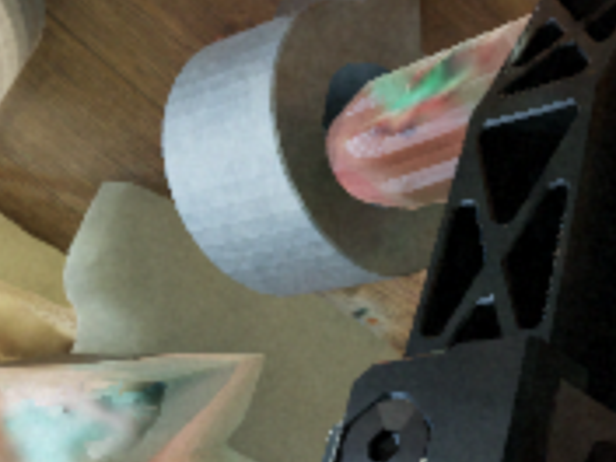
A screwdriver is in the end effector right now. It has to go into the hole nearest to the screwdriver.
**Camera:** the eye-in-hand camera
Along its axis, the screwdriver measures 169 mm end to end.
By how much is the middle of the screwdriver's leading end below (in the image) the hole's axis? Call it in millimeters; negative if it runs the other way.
+3.0
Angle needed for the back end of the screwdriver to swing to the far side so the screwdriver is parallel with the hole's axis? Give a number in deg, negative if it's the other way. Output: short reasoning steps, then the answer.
Leading end at (357,159)
20 mm back along its center line: (456,123)
If it were straight, that would be at (456,130)
The difference has a component of 2.8 px to the far side
At about 3.66 px/mm, that's 2.8 / 3.66 = 0.8 mm
Its back end leans asin(0.8 / 20) = 2° that way, so its leading end points to the near side
Final answer: -2
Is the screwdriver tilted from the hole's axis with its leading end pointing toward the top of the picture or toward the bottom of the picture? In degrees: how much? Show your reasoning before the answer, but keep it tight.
Leading end at (357,159)
20 mm back along its center line: (456,123)
If it were straight, that would be at (456,130)
The difference has a component of 6.9 px toward the top of the picture
At about 6.54 px/mm, that's 6.9 / 6.54 = 1.1 mm
Its back end leans asin(1.1 / 20) = 3° that way, so its leading end points toward the bottom of the picture
Final answer: Down, 3 deg
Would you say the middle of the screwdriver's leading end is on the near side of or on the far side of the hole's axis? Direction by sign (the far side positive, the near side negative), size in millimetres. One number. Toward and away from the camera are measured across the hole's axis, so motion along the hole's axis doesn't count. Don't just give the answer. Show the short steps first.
Leading end at (357,159), hole at (379,134)
Gap along the axis ≈ 4.2 mm
Pushed straight in, it lands at (338,164)
Its miss has a component of 47.8 px to the near side
Scale that way ≈ 3.72 px/mm
Offset = 47.8 / 3.72 = 12.8 mm
Final answer: -12.8
